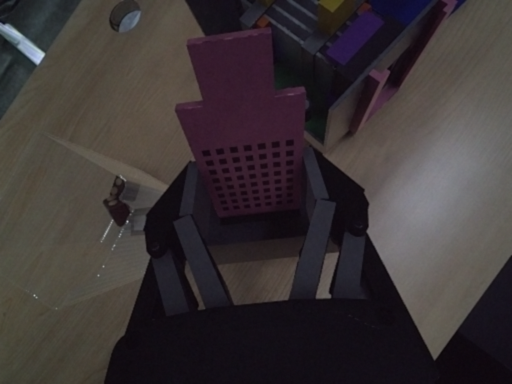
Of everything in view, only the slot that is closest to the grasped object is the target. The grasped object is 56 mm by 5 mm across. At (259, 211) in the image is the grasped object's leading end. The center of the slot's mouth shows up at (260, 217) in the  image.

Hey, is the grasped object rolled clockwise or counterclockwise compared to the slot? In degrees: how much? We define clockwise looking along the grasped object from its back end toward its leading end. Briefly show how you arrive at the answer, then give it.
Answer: Across its leading end, its midline runs from (220, 215) to (298, 206)
Matched to the slot, that would run from (220, 215) to (298, 206)
So it's rolled about 0°
Answer: 0°
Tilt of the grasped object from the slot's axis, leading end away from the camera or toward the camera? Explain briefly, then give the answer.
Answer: Leading end at (259, 211)
50 mm back along its center line: (250, 159)
If it were straight, that would be at (250, 161)
The difference has a component of 2.9 px away from the camera
At about 1.36 px/mm, that's 2.9 / 1.36 = 2.1 mm
Its back end leans asin(2.1 / 50) = 2° that way, so its leading end points toward the camera
Answer: toward
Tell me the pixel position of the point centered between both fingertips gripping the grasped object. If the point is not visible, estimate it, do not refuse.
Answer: (252, 167)
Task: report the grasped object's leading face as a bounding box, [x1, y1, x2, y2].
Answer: [220, 204, 299, 218]
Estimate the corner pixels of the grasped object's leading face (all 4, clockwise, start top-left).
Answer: (220, 213), (298, 204), (299, 209), (220, 218)
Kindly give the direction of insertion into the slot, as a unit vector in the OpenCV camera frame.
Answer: [0.10, 0.59, 0.80]
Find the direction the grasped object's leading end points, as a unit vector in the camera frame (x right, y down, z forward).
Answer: [0.11, 0.62, 0.78]
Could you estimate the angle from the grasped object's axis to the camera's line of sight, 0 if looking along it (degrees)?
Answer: 35°
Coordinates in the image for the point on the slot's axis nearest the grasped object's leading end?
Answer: (259, 210)
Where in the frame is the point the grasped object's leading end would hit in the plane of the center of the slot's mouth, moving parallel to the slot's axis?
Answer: (260, 217)
